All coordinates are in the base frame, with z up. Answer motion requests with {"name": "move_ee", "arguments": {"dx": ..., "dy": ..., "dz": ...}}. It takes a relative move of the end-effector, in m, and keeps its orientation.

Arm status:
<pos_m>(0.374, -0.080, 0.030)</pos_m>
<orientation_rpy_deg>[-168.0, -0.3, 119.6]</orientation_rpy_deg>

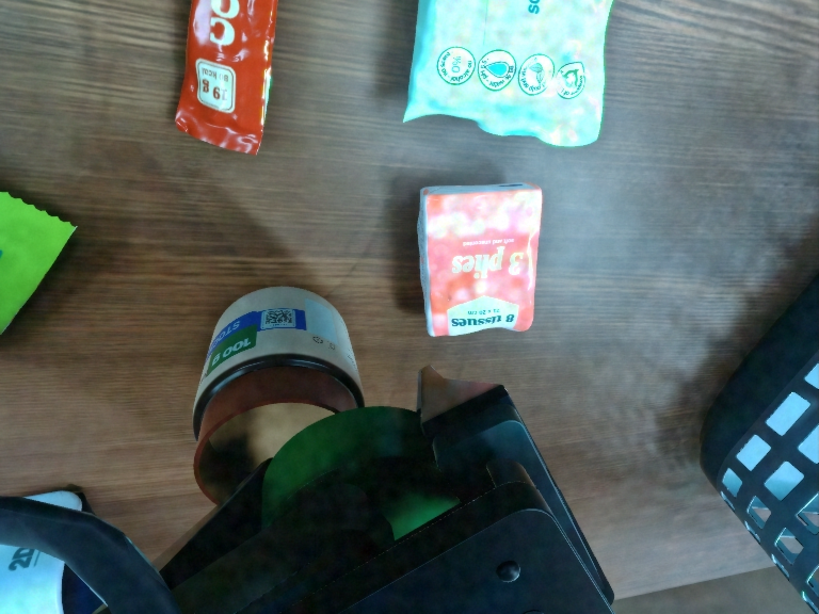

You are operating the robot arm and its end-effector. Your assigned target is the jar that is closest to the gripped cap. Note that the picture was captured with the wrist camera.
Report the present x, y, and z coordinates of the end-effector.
(0.374, -0.080, 0.030)
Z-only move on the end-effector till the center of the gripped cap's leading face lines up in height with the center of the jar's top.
{"name": "move_ee", "arguments": {"dx": 0.000, "dy": 0.000, "dz": -0.013}}
